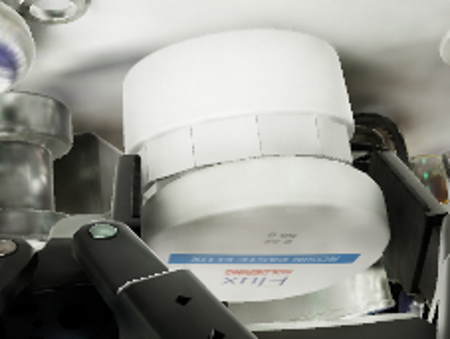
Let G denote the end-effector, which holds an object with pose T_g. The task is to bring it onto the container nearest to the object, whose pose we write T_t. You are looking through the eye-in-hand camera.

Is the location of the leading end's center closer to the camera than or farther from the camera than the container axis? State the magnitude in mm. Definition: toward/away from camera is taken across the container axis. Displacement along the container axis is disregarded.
Hard to tell from this view: probably between 6 mm closer and 6 mm farther. I'd look again from closer, or from another side.
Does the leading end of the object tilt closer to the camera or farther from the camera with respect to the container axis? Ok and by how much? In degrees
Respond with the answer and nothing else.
16 degrees farther
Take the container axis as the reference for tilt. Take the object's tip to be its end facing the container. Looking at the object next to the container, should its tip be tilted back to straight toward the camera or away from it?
Its tip should be tilted back toward the camera.
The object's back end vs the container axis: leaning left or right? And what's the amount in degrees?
1 degree left
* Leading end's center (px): (260, 218)
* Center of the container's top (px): (246, 185)
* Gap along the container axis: 9 mm
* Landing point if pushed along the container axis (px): (256, 184)
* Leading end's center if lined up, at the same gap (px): (250, 219)
